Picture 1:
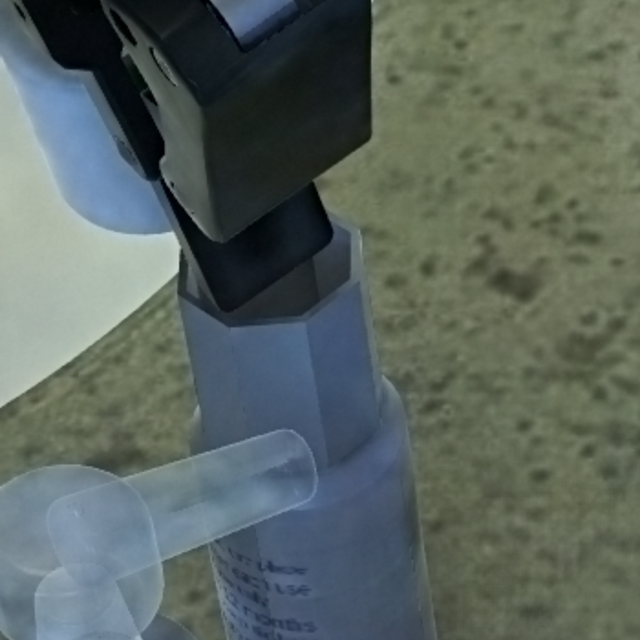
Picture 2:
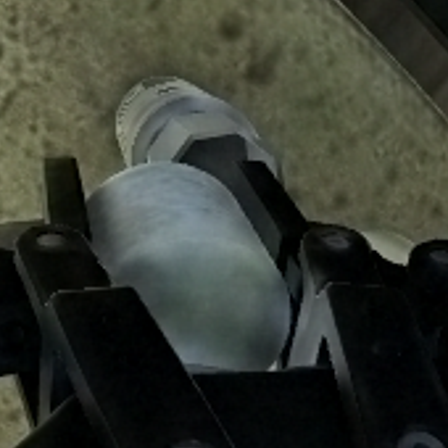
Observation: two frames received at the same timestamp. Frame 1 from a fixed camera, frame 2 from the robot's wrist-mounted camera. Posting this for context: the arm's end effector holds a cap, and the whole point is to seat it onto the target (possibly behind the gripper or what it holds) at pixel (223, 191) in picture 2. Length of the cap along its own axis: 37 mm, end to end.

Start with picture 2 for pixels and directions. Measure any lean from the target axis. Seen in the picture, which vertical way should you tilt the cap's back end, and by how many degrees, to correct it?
Up, 10°

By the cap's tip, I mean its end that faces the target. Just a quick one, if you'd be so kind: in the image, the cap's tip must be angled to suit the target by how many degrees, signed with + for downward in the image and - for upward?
+10°

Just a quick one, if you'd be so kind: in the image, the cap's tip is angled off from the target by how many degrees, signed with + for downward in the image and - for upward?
-10°

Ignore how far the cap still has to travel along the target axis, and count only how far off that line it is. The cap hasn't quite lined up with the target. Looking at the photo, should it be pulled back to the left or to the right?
It should be pulled back to the right.

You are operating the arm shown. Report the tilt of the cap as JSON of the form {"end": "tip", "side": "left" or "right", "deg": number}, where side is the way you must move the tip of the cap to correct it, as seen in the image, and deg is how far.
{"end": "tip", "side": "right", "deg": 3}

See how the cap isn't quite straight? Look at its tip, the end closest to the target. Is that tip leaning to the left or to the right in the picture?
Left

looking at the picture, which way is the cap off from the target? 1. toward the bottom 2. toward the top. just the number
1

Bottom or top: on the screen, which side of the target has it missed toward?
bottom
